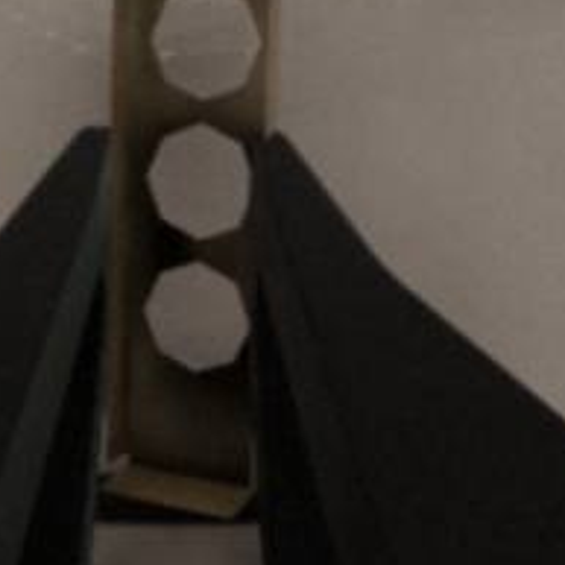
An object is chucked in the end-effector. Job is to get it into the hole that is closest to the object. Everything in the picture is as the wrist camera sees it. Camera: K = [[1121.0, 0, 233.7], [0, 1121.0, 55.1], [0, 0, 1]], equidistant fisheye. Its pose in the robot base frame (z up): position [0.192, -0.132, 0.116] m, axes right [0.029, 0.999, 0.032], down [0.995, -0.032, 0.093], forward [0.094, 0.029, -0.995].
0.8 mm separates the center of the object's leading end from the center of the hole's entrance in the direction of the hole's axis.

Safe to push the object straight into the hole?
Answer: No. Roll the object 23° counterclockwise, as seen from its rear end. Then slide it straight in.
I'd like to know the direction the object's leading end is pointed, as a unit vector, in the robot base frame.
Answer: [1.00, -0.05, 0.00]
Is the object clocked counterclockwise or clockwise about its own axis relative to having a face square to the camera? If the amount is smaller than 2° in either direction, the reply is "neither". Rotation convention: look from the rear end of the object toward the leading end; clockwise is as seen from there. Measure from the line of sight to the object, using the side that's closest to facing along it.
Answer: clockwise
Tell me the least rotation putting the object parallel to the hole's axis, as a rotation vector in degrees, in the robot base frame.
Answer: [0, 0, 1]
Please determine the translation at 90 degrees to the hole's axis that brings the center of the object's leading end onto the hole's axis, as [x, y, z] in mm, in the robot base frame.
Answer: [0.0, 0.2, 0.6]
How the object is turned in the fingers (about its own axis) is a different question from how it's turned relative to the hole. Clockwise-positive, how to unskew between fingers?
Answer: -24°
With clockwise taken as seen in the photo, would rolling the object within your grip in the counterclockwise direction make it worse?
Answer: No
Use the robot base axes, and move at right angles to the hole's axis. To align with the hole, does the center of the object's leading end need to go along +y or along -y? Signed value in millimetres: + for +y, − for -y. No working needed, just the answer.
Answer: 0
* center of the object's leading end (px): [178, 489]
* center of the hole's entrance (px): [179, 498]
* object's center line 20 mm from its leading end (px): [179, 320]
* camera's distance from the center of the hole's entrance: 12.6 cm
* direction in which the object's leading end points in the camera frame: [-0.02, 1.00, 0.09]
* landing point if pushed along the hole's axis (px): [178, 495]
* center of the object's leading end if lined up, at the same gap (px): [179, 491]
